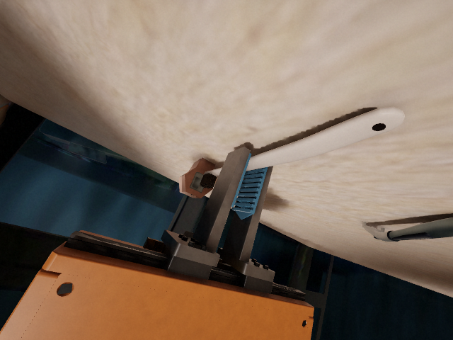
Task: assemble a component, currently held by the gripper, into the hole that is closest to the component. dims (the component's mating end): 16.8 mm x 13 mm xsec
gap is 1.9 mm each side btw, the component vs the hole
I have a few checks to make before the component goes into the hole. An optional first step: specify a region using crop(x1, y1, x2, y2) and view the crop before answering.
crop(160, 140, 260, 240)
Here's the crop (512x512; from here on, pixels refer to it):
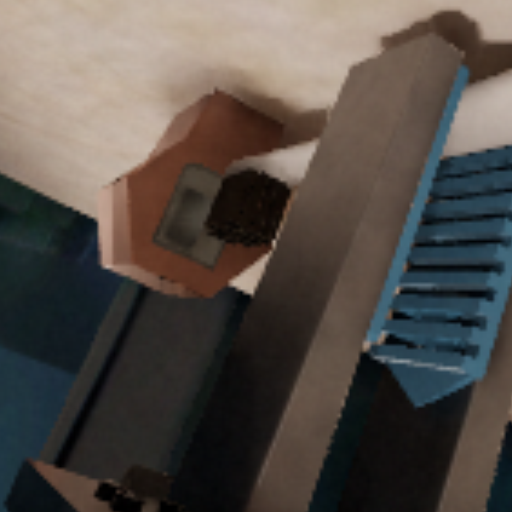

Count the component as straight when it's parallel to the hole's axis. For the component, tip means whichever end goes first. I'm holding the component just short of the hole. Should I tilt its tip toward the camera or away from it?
Away from the camera.

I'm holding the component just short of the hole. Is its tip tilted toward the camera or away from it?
Toward the camera.

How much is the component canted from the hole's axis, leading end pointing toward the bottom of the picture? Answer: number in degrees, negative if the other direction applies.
1.1

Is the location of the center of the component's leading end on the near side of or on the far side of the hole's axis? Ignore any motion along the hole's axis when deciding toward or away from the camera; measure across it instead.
Far side

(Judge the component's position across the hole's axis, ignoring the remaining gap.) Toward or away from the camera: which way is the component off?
Away from the camera
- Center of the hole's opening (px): (201, 214)
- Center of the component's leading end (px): (230, 208)
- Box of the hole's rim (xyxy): [153, 163, 247, 266]
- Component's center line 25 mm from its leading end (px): (278, 195)
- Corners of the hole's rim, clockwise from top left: (189, 163), (247, 192), (213, 266), (153, 237)
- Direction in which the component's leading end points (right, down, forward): [-0.51, 0.16, 0.84]

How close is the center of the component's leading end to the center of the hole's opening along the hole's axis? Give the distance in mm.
Hard to tell at this size: probably 5 to 29 mm. A closer look would help.
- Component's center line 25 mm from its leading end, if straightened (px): (265, 200)
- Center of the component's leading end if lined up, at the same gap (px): (224, 209)
